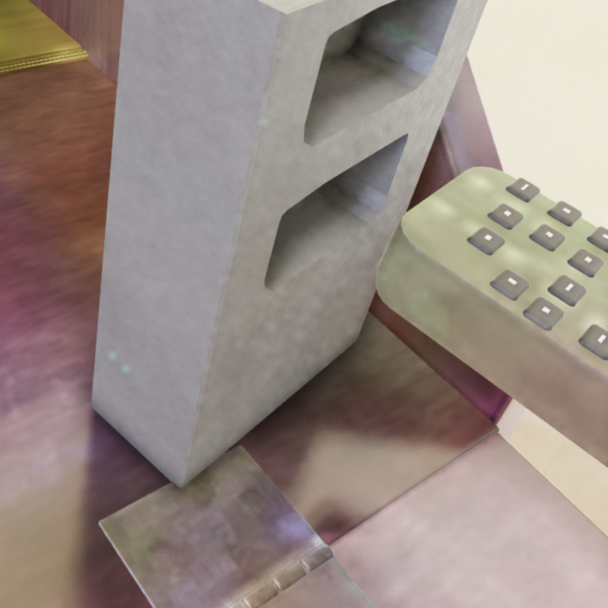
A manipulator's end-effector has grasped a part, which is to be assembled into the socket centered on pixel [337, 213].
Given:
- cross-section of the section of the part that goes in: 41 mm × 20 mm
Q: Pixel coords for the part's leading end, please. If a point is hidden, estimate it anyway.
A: (421, 219)
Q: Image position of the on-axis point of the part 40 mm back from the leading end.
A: (593, 333)
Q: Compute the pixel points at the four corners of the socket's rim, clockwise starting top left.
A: (282, 208), (410, 131), (379, 216), (258, 301)
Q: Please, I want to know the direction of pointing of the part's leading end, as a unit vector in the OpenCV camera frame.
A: [-0.70, -0.56, 0.44]
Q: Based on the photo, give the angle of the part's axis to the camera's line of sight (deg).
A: 76.4 deg
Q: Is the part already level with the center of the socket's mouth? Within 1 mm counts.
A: no
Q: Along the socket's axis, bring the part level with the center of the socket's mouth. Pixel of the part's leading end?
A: (373, 191)
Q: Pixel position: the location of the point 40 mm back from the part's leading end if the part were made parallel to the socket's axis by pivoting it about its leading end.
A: (599, 325)
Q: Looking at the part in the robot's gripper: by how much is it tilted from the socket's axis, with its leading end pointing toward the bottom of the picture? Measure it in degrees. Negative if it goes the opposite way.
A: -2.6
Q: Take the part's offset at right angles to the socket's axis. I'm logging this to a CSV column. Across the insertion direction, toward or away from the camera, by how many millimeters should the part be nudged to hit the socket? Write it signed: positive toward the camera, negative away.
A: 11.9
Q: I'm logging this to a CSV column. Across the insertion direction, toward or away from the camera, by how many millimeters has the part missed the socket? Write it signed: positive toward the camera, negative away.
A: -11.9
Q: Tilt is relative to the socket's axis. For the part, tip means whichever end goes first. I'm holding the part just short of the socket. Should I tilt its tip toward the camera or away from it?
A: Away from the camera.
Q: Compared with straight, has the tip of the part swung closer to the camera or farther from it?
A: closer
